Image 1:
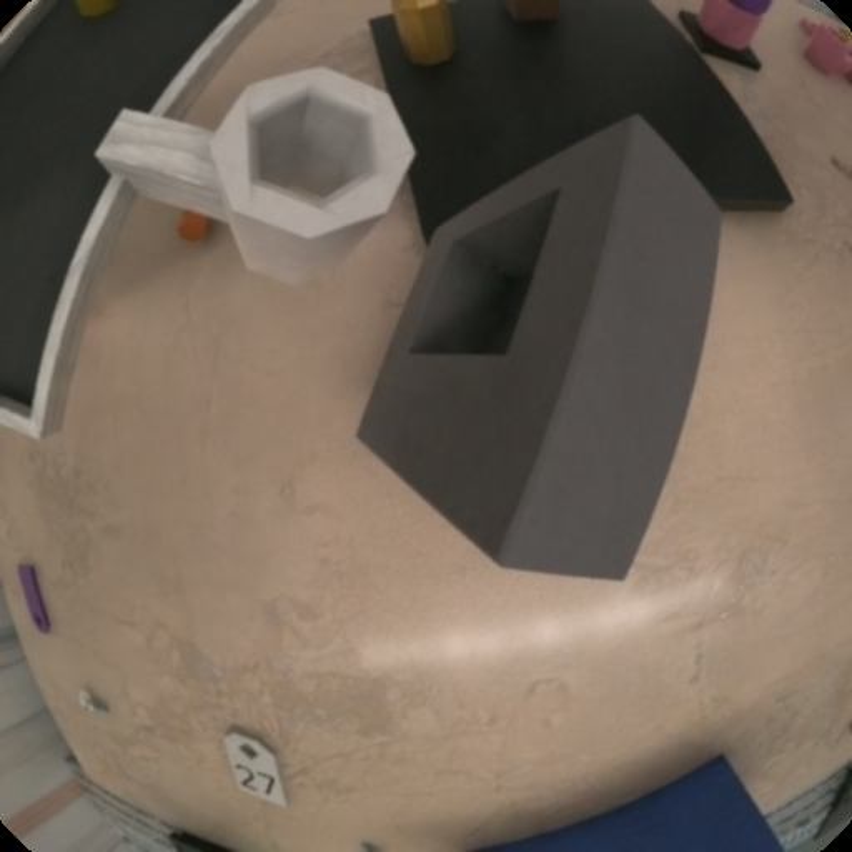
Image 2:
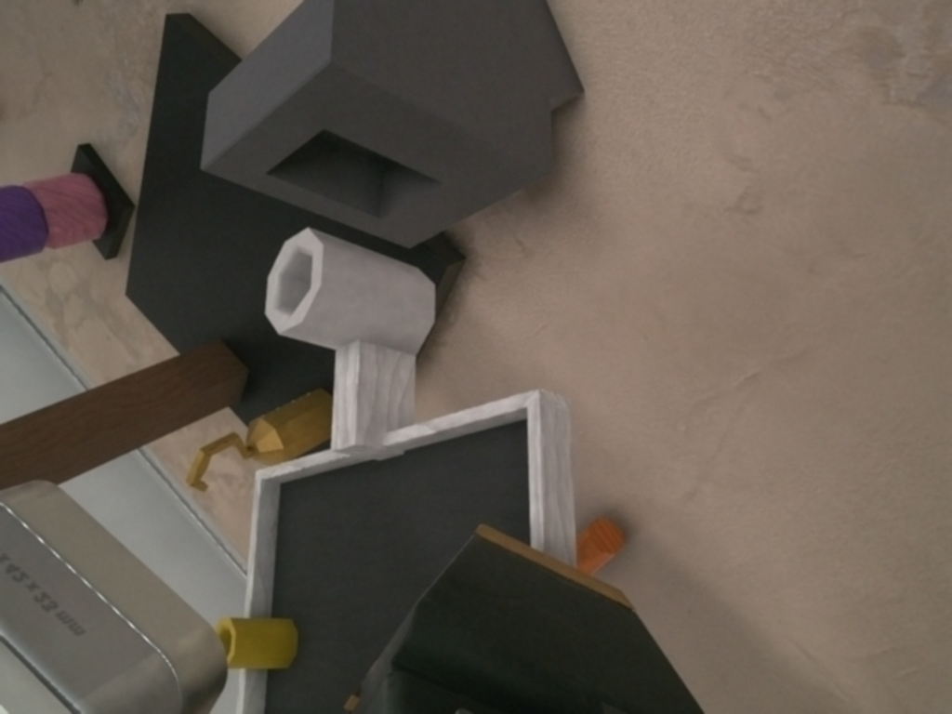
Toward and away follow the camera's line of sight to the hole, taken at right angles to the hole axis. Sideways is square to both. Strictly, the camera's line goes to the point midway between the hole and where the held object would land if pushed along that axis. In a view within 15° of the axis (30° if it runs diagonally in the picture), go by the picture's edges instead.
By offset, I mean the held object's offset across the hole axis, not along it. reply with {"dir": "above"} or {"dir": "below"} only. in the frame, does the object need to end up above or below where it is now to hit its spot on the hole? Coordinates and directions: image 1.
{"dir": "below"}
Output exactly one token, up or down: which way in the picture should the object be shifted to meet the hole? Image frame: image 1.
down
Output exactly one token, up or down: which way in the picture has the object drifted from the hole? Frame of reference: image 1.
up
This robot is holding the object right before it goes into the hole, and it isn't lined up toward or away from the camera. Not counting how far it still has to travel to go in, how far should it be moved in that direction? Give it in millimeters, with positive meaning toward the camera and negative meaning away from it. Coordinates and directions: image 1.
+4 mm
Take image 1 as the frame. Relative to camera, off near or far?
Far
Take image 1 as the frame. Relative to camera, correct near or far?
Near
